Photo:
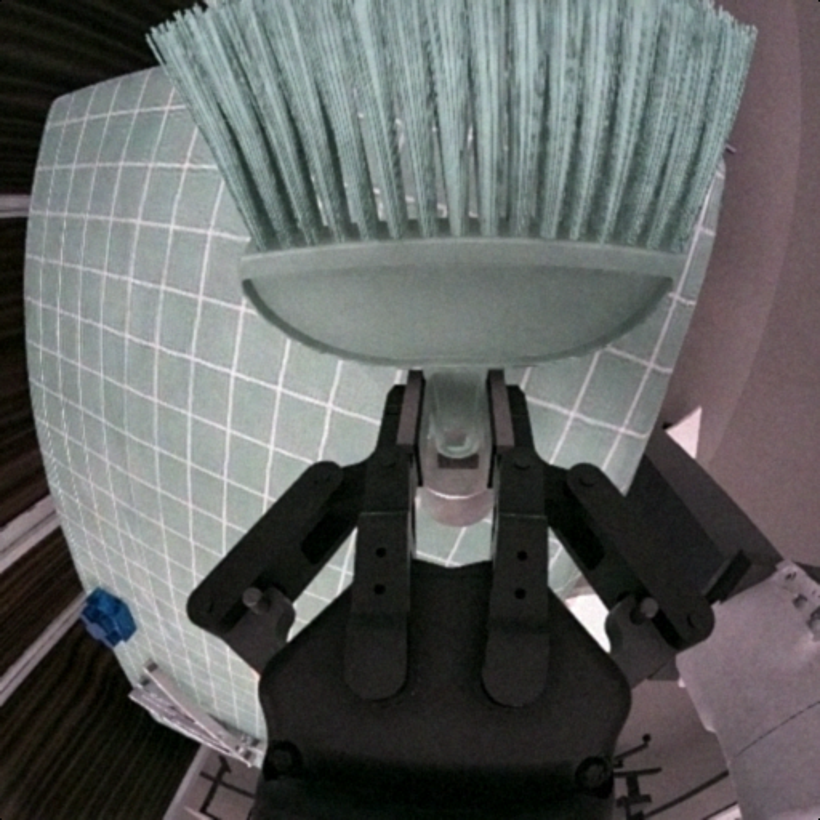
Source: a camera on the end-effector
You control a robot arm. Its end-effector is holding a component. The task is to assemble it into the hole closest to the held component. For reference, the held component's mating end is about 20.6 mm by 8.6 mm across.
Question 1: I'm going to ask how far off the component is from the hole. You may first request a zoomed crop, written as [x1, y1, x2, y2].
[360, 310, 560, 510]
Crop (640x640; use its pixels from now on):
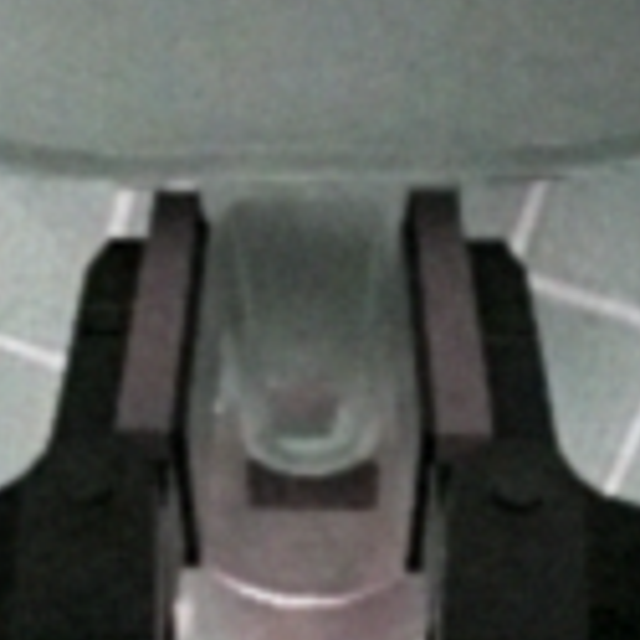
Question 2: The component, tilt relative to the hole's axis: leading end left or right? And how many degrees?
0°
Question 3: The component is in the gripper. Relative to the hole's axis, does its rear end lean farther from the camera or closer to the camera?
Closer
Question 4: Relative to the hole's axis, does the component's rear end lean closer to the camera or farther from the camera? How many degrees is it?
Closer, 15°
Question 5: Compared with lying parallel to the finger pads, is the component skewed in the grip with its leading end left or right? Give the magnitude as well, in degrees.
0°
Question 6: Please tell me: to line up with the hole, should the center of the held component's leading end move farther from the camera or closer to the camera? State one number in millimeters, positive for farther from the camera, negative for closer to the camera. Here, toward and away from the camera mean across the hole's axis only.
-3.5
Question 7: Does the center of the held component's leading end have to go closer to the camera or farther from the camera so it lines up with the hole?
Closer
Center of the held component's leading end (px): [309, 453]
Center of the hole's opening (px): [311, 483]
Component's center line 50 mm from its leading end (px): [305, 294]
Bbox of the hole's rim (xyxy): [241, 457, 380, 511]
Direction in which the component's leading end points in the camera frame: [0.11, 0.48, 0.87]
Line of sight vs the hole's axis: 36°
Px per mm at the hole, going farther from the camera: 5.1
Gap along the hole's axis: 3.3 mm
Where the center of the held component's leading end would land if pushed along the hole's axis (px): [309, 466]
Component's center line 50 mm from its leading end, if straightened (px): [301, 215]
